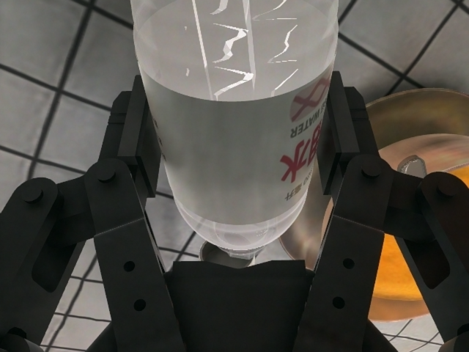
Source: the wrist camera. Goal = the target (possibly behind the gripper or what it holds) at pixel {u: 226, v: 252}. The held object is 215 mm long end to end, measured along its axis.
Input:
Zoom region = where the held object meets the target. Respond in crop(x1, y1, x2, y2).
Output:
crop(180, 90, 410, 320)
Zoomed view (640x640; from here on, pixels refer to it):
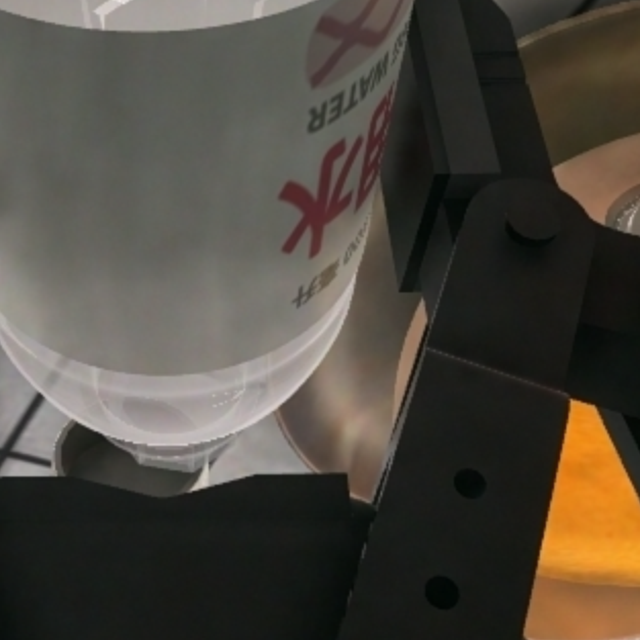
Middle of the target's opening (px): (129, 452)
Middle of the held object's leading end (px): (176, 412)
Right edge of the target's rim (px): (198, 450)
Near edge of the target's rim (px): (129, 508)
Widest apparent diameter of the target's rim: 136 px
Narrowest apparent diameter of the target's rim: 105 px
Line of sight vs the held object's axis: 30 deg
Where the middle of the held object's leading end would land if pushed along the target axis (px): (177, 452)

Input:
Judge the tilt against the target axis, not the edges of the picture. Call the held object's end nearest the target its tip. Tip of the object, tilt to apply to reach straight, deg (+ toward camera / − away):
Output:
13°

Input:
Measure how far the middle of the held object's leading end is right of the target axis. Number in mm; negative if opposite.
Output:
8.9

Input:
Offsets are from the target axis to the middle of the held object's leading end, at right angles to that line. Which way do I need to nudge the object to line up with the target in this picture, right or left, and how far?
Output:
Left, 8.9 mm

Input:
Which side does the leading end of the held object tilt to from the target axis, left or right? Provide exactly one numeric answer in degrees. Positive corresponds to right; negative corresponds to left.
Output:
1
